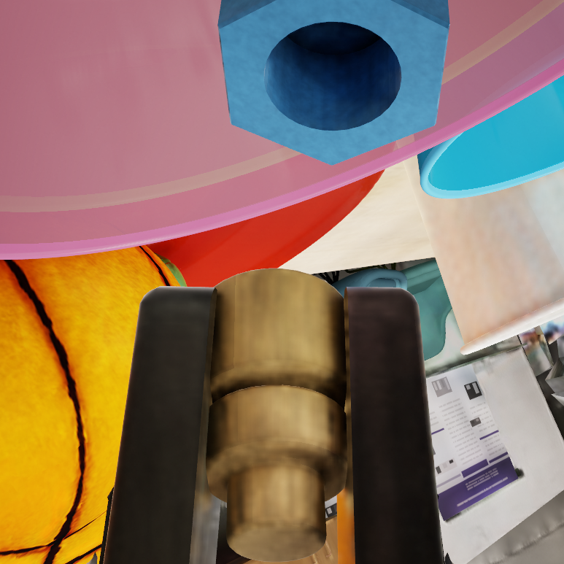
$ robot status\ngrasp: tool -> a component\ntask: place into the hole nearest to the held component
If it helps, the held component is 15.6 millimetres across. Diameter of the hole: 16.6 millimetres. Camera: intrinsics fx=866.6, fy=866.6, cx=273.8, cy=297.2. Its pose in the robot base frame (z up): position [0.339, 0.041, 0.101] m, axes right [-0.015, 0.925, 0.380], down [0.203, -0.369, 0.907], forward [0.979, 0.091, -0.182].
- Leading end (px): (273, 315)
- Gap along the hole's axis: 32.3 mm
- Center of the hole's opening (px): (332, 79)
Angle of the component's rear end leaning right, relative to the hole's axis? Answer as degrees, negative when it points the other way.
4
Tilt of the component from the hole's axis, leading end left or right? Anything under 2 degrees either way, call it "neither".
Left
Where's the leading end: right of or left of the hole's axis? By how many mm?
Left, 5.0 mm
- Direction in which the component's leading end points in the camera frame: [-0.01, -0.78, 0.62]
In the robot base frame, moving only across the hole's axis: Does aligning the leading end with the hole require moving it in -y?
No
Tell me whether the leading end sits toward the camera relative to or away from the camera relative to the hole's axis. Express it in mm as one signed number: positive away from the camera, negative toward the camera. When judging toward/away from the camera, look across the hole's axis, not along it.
2.7
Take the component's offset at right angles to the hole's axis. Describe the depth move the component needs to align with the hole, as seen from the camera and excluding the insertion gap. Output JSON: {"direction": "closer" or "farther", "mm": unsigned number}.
{"direction": "closer", "mm": 2.7}
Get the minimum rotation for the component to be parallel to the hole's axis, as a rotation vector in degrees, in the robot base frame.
[3, 3, 3]
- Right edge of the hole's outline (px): (402, 83)
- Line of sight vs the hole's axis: 41 degrees
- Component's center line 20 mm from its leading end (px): (274, 498)
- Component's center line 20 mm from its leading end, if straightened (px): (259, 504)
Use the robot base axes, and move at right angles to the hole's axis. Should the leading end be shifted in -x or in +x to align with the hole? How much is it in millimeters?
-x, 2.7 mm
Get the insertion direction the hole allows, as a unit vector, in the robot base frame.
[0.39, 0.41, -0.83]
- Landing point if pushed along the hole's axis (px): (289, 95)
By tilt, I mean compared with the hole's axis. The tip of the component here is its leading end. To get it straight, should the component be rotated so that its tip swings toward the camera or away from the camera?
Toward the camera
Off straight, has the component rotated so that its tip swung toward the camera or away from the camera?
Away from the camera
